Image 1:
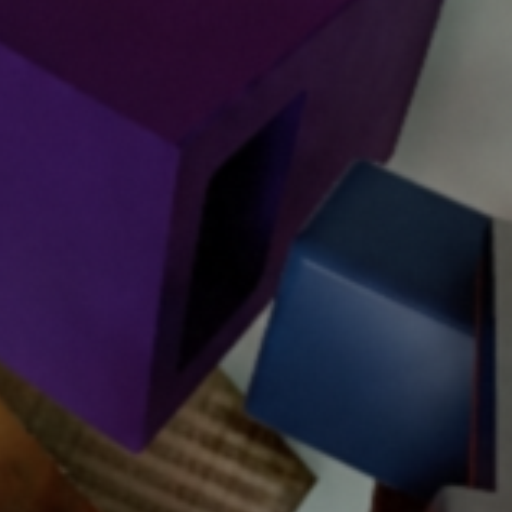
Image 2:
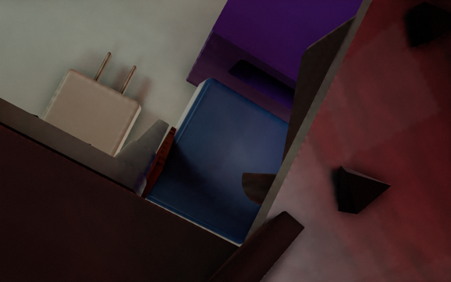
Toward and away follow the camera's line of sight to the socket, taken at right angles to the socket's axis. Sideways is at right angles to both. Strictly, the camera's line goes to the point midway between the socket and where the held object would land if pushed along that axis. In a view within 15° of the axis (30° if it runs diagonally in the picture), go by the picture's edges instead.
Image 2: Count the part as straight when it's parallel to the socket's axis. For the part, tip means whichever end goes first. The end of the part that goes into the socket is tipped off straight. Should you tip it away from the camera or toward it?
away
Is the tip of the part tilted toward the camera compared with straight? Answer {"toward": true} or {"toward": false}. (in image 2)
{"toward": true}
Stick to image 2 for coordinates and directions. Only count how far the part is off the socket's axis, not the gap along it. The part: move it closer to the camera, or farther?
Closer
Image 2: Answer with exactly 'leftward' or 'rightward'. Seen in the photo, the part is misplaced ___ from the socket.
leftward
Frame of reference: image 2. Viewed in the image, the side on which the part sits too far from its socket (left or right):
Left
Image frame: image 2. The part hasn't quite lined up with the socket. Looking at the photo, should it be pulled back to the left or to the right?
It should be pulled back to the right.
